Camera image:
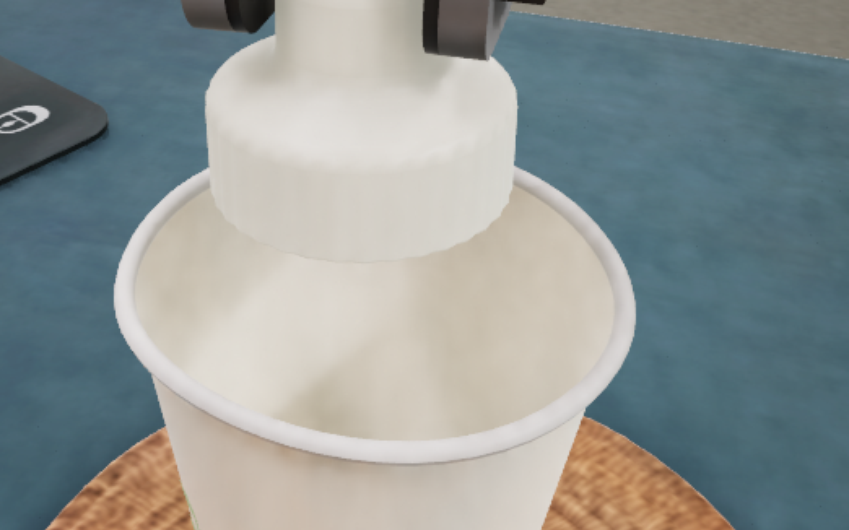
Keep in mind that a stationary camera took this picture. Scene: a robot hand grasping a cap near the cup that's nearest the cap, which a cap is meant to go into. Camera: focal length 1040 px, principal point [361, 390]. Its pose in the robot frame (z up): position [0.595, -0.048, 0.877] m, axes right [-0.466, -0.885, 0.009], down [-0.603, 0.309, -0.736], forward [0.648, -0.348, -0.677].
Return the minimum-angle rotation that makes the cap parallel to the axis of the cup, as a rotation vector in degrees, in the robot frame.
[0, -1, 0]

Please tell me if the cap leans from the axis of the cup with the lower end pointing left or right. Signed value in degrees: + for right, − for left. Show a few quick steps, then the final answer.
Lower end at [361, 179]
20 mm back along its center line: [361, 28]
If it were straight, that would be at [363, 29]
The difference has a component of 2.2 px left
At about 8.58 px/mm, that's 2.2 / 8.58 = 0.3 mm
Its upper end leans asin(0.3 / 20) = 1° that way, so its lower end points right
So: 1

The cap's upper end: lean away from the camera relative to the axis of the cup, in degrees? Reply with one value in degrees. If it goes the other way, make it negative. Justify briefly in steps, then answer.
If it were straight, the cap would be seen about 59° from end-on
It's seen about 60° from end-on
Its upper end leans 60 - 59 = 1° farther from the camera, so its lower end points closer to the camera
So: 1

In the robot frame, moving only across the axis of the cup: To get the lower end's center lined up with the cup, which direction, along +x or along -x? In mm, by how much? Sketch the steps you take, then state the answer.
Move right ≈ 2.6 mm, along [-0.48, -0.88, 0.00]
Move farther from the camera ≈ 1.9 mm, along [0.88, -0.48, 0.00]
x: 2.6 × -0.48 + 1.9 × 0.88 = 0.4 mm
So: 0.4 mm +x

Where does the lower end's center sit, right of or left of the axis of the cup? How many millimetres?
2.6 mm left

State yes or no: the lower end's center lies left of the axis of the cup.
Yes

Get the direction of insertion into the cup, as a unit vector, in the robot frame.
[0.00, 0.00, -1.00]

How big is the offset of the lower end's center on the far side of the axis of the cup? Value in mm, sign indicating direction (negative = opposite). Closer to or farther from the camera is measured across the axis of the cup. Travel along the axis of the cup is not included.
-1.9

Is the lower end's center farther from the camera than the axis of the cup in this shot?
No

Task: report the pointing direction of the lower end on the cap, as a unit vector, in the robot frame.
[-0.02, 0.00, -1.00]

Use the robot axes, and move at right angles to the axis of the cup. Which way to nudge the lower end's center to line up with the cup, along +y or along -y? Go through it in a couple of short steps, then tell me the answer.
Move right ≈ 2.6 mm, along [-0.48, -0.88, 0.00]
Move farther from the camera ≈ 1.9 mm, along [0.88, -0.48, 0.00]
y: 2.6 × -0.88 + 1.9 × -0.48 = -3.2 mm
So: -y

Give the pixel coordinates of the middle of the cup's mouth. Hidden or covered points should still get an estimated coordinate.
[379, 262]

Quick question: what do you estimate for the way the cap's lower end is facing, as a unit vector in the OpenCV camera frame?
[0.00, 0.75, 0.66]

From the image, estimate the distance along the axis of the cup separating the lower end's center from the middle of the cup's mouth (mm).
14.4

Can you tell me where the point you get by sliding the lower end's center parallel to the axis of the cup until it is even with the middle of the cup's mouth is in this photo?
[360, 270]

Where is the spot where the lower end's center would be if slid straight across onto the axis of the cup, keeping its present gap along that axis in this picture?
[381, 172]
